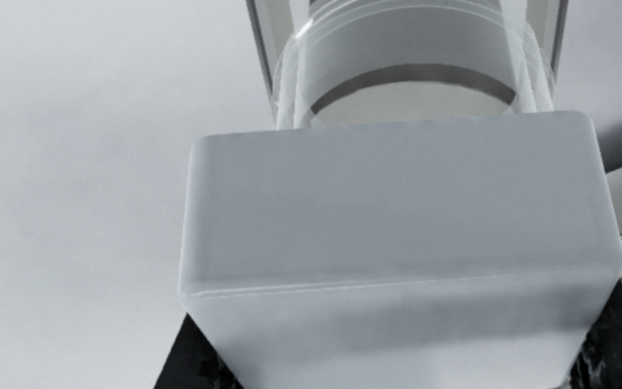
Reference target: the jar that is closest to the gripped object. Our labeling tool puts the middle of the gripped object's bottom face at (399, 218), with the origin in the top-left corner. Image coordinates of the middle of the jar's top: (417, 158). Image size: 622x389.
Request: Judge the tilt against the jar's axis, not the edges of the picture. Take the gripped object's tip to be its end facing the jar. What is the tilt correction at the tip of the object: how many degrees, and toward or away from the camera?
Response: 10° away from the camera
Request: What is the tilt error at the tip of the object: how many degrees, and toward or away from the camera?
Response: 10° toward the camera
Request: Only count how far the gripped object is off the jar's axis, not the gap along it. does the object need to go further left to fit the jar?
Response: no
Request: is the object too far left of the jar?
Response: yes
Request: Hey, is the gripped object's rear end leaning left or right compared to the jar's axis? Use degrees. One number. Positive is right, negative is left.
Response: 1
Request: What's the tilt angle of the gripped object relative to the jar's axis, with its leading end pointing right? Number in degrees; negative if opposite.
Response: -1
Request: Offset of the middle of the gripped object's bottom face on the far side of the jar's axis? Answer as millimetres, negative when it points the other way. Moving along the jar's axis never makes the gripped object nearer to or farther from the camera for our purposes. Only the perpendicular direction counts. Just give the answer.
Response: 2.5
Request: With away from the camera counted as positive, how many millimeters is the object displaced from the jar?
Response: 2.5 mm
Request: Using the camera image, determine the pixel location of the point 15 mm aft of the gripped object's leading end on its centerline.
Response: (404, 298)
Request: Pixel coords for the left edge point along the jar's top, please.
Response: (275, 167)
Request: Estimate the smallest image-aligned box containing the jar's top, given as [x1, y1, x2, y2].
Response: [274, 48, 555, 242]
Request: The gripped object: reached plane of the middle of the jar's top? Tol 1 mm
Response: no
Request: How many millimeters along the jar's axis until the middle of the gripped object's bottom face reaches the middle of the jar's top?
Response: 11.7 mm
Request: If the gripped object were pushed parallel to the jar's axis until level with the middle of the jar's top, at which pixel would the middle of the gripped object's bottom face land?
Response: (396, 169)
